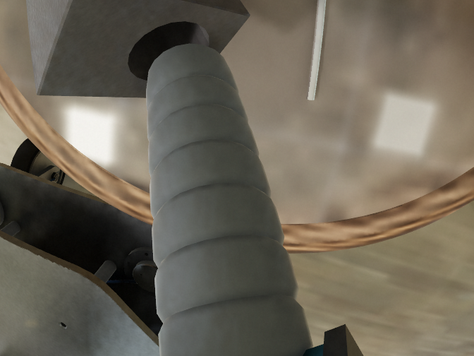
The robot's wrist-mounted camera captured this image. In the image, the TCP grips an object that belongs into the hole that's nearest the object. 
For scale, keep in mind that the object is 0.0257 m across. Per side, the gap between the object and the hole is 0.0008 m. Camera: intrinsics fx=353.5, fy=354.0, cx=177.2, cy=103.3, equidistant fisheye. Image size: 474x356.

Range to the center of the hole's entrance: 11.3 cm
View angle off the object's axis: 38 degrees

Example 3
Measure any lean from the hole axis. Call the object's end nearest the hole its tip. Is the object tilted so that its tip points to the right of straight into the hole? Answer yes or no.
yes
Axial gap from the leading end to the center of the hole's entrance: 12 mm
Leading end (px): [188, 78]
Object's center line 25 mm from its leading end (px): [199, 139]
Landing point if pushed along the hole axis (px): [175, 50]

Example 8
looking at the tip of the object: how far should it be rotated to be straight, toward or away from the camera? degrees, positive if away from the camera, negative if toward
-21°

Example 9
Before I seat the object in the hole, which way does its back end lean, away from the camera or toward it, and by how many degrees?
Toward the camera, by 21 degrees.
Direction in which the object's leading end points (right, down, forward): [-0.09, -0.66, 0.75]
